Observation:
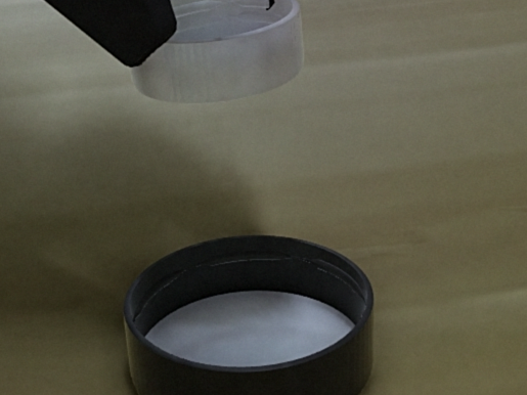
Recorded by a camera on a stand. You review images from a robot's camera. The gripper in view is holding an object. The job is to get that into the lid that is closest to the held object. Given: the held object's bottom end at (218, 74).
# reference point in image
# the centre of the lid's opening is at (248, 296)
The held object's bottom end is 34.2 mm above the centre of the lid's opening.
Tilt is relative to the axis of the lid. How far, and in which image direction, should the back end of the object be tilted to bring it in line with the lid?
3° to the right

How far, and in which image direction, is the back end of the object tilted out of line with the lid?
3° to the left

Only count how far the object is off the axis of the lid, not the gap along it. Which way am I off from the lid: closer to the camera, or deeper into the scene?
Deeper into the scene.

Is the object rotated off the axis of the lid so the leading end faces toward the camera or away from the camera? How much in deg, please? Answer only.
2 degrees toward

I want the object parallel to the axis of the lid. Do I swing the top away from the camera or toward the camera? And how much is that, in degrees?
2 degrees toward
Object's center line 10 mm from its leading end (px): (211, 19)
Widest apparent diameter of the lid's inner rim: 237 px
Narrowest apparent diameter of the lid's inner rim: 128 px
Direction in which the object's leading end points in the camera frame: [0.10, 0.91, 0.40]
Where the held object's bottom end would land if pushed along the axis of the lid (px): (229, 244)
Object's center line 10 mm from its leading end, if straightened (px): (215, 19)
